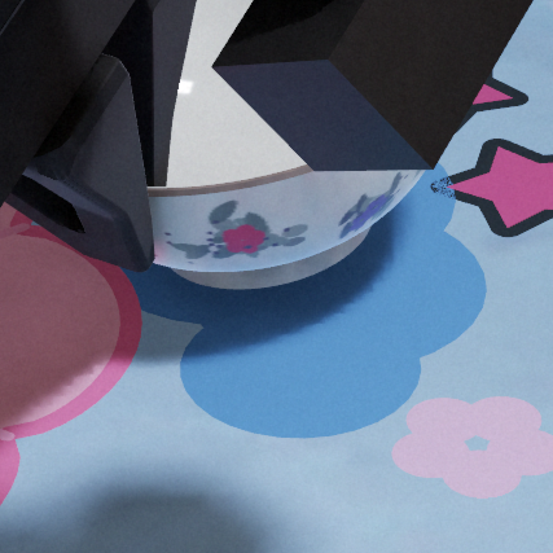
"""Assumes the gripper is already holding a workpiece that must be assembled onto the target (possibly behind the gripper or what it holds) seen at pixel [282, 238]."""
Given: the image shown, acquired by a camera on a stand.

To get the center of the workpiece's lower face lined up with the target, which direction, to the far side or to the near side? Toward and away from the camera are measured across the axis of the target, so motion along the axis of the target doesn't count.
far side

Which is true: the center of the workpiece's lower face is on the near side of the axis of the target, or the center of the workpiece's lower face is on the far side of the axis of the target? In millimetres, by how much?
5.9 mm to the near side

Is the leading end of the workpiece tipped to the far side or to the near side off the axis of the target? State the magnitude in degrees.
0.6 degrees to the near side

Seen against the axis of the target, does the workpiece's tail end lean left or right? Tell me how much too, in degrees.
9.1 degrees left

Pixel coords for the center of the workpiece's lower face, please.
(266, 228)

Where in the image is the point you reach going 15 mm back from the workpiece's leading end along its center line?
(252, 159)

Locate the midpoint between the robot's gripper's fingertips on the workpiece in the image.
(123, 239)

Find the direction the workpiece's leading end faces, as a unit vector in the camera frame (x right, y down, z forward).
[0.19, 0.82, 0.54]

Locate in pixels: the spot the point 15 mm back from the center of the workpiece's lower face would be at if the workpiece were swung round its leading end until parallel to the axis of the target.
(265, 158)
